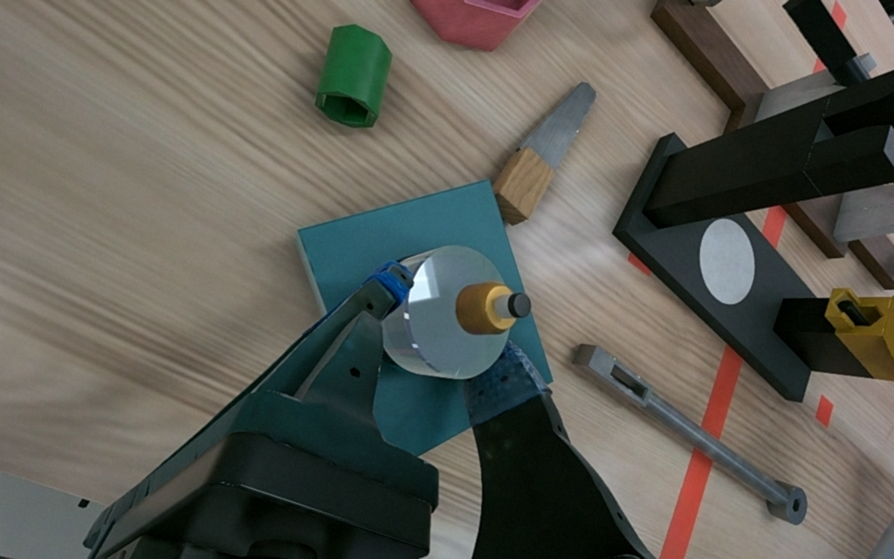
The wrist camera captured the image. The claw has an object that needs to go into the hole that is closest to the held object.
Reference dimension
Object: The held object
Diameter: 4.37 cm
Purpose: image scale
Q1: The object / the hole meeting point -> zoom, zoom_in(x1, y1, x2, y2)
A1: zoom_in(270, 170, 560, 460)
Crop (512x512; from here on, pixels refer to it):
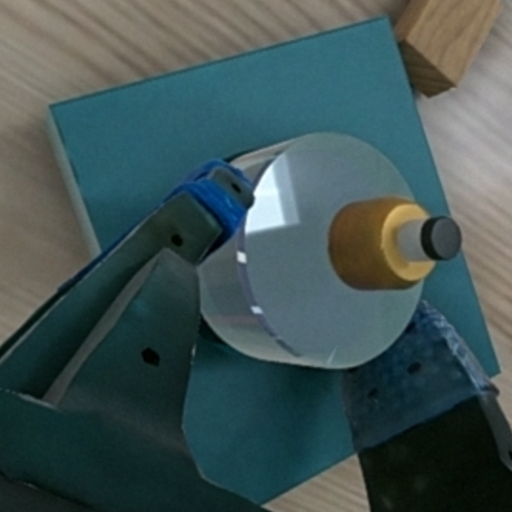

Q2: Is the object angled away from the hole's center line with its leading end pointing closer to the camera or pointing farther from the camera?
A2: closer

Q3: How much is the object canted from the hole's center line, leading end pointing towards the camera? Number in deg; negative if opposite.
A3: +12

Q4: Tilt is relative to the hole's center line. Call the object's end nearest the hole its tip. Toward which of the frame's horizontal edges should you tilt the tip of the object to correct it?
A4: Toward the top edge

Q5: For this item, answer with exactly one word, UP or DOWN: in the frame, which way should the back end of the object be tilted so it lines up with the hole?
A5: DOWN

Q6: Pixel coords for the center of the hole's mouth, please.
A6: (270, 252)

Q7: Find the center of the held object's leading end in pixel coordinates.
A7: (279, 253)

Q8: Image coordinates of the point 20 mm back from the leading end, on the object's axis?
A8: (337, 248)

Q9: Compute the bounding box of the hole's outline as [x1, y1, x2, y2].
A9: [166, 149, 362, 358]

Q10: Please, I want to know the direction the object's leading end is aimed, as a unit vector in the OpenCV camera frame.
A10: [-0.58, 0.12, 0.80]

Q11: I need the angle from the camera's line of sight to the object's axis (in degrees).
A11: 33

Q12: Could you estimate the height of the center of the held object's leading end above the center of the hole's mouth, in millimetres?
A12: 5

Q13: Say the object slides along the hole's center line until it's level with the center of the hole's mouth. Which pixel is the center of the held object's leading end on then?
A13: (270, 253)
